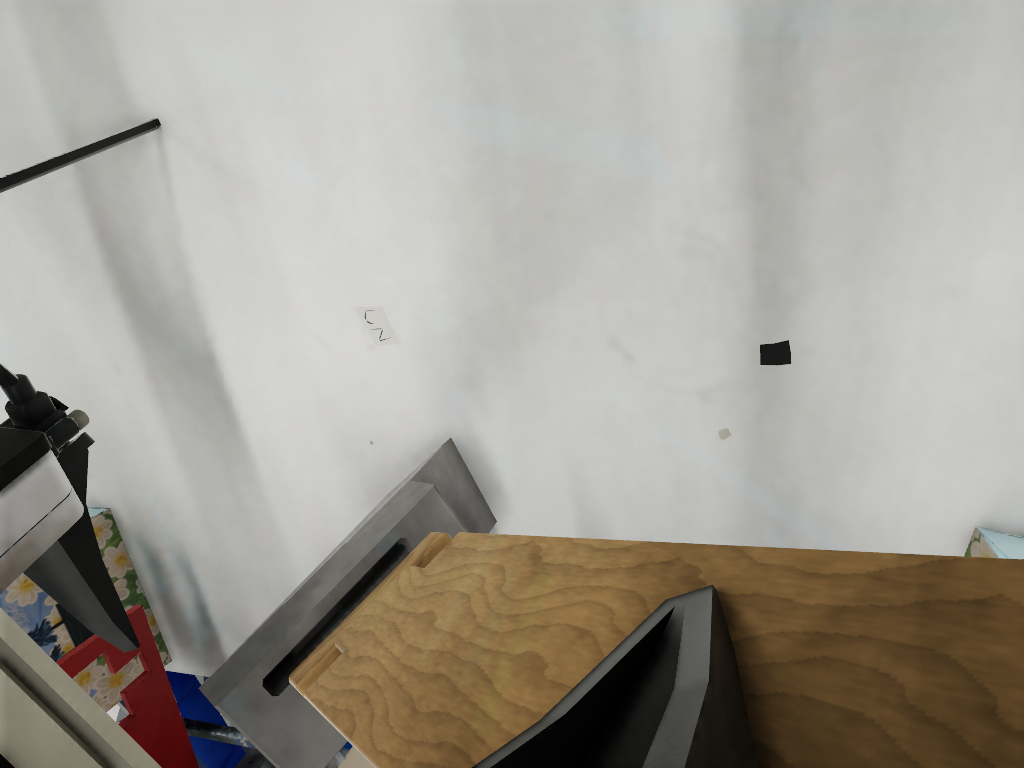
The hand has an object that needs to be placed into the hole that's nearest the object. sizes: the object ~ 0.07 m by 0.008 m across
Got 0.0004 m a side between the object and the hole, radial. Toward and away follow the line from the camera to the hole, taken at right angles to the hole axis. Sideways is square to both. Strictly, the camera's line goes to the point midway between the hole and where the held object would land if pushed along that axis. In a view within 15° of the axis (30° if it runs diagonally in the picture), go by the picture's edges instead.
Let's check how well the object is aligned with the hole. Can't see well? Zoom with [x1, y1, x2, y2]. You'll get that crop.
[130, 178, 720, 768]
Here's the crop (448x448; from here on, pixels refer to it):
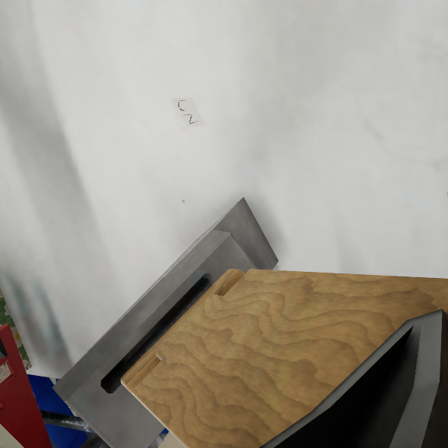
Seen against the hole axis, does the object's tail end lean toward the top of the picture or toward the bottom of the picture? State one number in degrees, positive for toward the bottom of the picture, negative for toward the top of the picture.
-1
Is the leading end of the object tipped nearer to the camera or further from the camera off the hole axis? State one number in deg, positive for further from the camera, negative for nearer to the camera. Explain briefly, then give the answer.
If it were straight, the object would be seen about 29° from end-on
It's seen about 18° from end-on
Its tail end leans 29 - 18 = 11° nearer to the camera, so its leading end points further from the camera
So: 11
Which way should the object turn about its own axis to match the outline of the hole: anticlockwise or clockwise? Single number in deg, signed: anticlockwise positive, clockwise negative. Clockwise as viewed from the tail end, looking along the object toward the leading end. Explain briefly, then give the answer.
Across its leading end, its midline runs from [123, 385] to [234, 272]
Matched to the hole, that would run from [124, 386] to [234, 272]
So it's rolled about 0°
So: 0
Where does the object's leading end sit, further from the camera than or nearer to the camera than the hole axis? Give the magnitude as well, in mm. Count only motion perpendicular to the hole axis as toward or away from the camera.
1.1 mm further
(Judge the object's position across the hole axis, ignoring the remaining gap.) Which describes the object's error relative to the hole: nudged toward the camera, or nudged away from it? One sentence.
It's nudged away from the camera.
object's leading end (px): [182, 325]
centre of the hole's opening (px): [161, 329]
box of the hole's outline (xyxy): [100, 273, 215, 393]
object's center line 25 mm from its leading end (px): [199, 332]
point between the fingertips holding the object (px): [443, 329]
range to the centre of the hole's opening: 29.3 cm
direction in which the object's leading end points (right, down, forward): [-0.46, 0.15, 0.88]
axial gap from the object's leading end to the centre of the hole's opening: 14.4 mm
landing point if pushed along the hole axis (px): [169, 319]
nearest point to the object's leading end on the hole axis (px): [174, 336]
